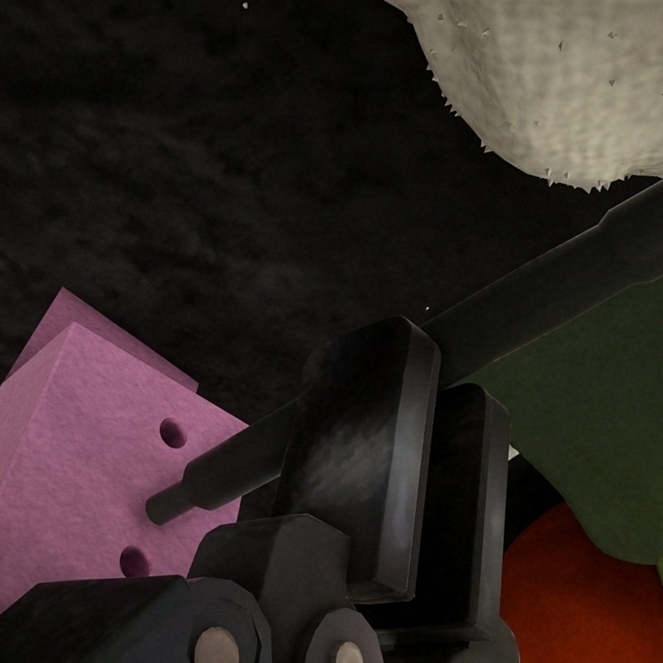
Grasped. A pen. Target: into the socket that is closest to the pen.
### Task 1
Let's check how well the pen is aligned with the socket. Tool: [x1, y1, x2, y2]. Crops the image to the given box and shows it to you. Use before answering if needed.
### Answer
[60, 390, 280, 610]
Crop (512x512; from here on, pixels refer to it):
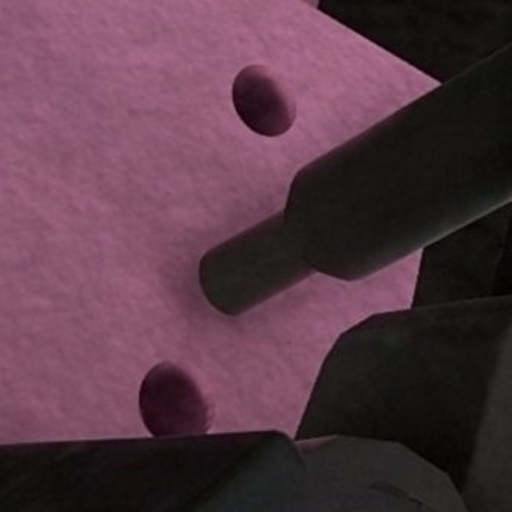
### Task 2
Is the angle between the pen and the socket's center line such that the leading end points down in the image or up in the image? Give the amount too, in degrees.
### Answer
down, 2°
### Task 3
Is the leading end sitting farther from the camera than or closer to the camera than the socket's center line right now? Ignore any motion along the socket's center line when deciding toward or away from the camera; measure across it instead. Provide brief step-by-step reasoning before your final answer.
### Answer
Leading end at (228, 280), socket at (177, 402)
Gap along the axis ≈ 5.6 mm
Pushed straight in, it lands at (190, 300)
Its miss has a component of 52.9 px farther from the camera
Scale that way ≈ 10.63 px/mm
Offset = 52.9 / 10.63 = 5.0 mm
Answer: farther
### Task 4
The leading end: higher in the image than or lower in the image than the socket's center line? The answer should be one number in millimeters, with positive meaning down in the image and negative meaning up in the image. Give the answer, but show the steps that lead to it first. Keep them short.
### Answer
Leading end at (228, 280), socket at (177, 402)
Gap along the axis ≈ 5.6 mm
Pushed straight in, it lands at (190, 300)
Its miss has a component of 86.9 px up in the image
Scale that way ≈ 12.36 px/mm
Offset = 86.9 / 12.36 = 7.0 mm
Answer: -7.0
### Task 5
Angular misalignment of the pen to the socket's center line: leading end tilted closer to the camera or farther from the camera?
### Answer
closer
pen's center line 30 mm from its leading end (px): (493, 132)
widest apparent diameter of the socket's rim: 90 px
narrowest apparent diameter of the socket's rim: 76 px
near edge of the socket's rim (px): (142, 420)
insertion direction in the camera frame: [-0.69, 0.42, 0.59]
